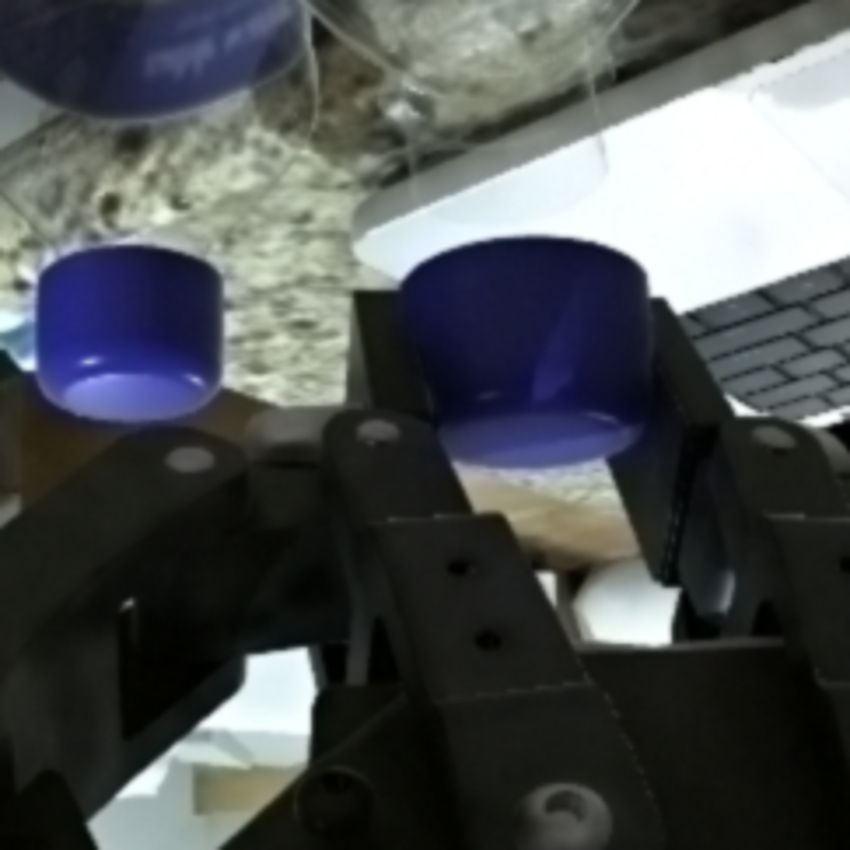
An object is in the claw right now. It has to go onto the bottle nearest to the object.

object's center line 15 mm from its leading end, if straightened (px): (537, 402)
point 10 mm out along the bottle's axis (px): (519, 251)
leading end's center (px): (524, 289)
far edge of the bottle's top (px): (515, 224)
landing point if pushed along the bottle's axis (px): (510, 188)
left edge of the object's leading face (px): (400, 296)
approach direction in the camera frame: [-0.04, -0.92, 0.39]
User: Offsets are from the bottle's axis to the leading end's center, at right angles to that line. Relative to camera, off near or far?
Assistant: Far
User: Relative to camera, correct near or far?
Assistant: Near
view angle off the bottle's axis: 62°
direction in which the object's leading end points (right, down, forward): [0.03, -0.92, 0.38]
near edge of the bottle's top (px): (503, 131)
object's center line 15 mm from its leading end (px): (528, 403)
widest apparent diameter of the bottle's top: 195 px
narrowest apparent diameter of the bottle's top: 93 px
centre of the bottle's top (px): (509, 181)
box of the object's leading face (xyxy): [400, 233, 648, 335]
